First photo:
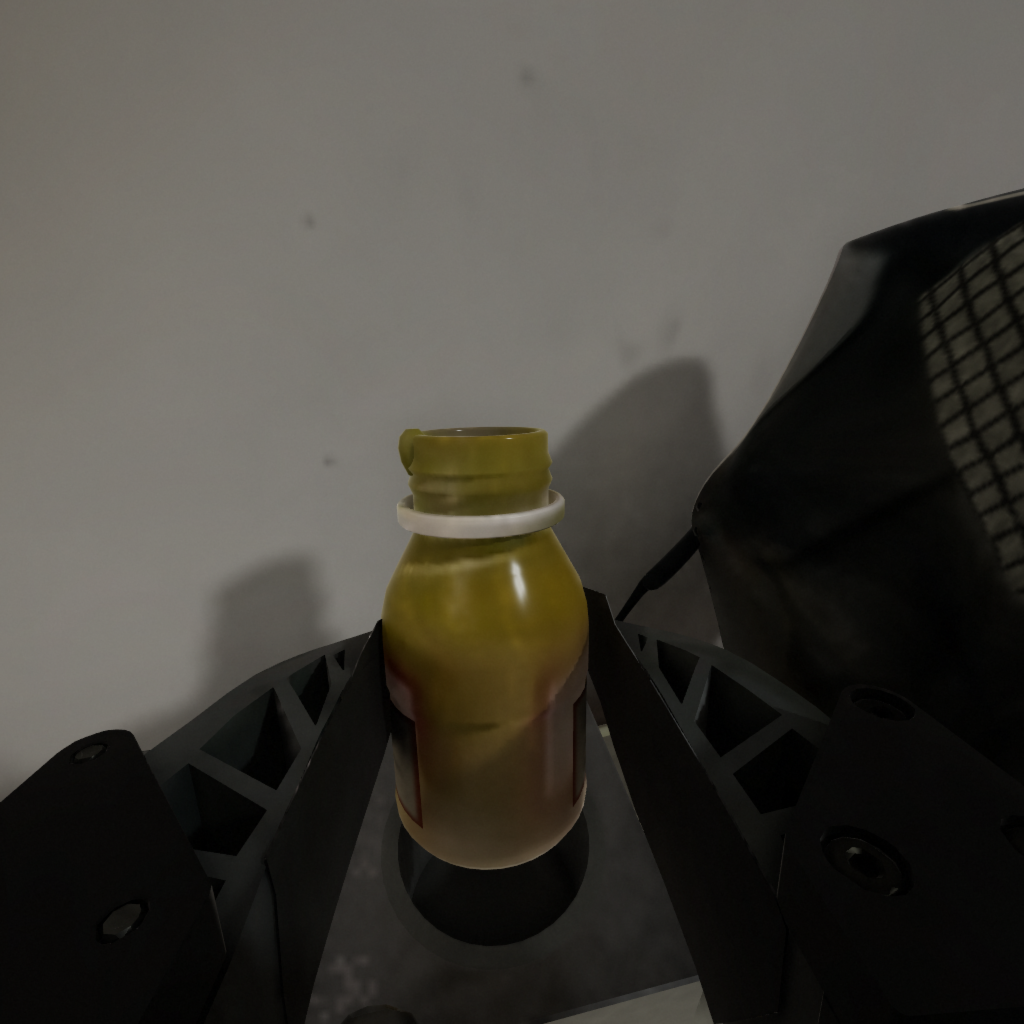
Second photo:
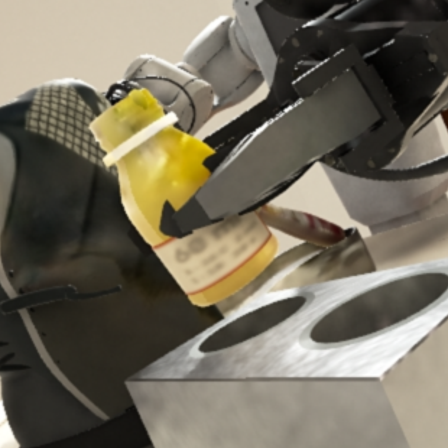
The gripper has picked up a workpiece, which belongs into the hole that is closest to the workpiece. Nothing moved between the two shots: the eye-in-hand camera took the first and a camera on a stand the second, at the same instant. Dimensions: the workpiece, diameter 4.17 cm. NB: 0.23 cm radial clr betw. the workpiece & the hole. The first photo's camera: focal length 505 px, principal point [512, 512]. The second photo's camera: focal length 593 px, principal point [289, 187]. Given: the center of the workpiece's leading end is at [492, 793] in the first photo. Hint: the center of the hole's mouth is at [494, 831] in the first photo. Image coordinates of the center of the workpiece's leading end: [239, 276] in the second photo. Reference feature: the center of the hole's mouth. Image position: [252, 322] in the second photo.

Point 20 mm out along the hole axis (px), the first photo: [493, 777]
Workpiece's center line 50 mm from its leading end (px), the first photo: [484, 583]
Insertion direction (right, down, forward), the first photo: [-0.01, 0.90, 0.44]
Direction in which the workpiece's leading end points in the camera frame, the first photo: [0.02, 0.97, 0.23]
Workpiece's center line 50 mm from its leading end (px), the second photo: [165, 173]
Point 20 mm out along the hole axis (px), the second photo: [231, 277]
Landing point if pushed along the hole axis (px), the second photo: [258, 319]
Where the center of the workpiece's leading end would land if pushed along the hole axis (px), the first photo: [492, 844]
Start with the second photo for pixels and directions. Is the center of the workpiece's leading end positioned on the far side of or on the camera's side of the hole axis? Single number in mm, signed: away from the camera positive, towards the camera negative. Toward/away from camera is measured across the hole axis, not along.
1
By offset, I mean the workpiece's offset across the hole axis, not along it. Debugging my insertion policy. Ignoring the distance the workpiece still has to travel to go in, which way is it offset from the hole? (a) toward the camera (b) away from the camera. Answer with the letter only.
b
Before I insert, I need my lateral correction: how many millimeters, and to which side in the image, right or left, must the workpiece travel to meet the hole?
3 mm, left
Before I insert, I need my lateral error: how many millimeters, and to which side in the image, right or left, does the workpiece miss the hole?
3 mm, right
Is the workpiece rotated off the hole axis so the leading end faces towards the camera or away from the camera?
Away
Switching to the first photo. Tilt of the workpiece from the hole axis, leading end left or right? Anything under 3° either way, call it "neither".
neither
